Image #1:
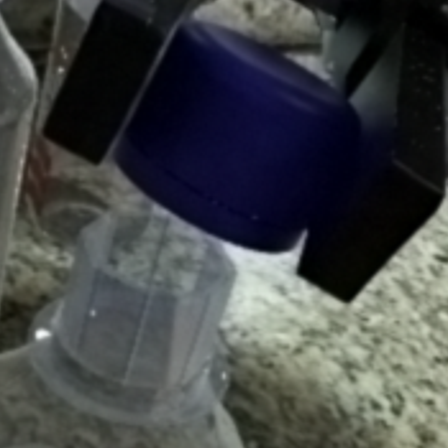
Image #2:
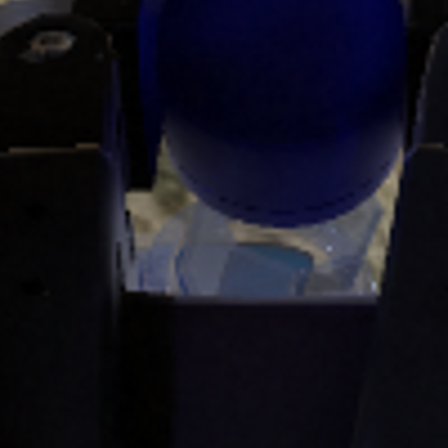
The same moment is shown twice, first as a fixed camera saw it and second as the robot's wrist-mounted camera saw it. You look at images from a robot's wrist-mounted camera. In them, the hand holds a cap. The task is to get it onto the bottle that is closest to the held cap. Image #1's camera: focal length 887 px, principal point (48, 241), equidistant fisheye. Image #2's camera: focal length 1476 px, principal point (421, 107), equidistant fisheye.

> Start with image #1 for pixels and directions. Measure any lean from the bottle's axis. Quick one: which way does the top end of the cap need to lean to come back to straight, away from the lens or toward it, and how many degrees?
Toward the lens, 8°
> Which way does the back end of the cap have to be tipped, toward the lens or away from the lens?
Toward the lens
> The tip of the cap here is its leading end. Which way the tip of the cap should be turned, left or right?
It should be turned to the right.
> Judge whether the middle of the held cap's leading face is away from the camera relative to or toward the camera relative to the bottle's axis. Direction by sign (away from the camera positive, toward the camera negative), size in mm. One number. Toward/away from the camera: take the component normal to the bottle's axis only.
-2
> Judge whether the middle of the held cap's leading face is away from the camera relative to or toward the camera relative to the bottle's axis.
Toward
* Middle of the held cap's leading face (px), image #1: (204, 192)
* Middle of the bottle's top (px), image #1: (159, 251)
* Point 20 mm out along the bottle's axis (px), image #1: (192, 129)
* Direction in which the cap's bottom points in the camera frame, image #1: [-0.41, 0.81, 0.42]
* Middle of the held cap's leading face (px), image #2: (283, 123)
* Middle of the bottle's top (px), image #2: (293, 201)
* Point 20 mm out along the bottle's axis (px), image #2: (330, 98)
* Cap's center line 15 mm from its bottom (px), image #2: (282, 51)
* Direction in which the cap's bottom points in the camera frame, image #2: [-0.07, 0.55, 0.83]
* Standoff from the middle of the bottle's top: 12 mm
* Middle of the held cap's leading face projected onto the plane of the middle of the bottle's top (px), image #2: (263, 185)
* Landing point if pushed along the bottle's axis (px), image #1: (182, 265)
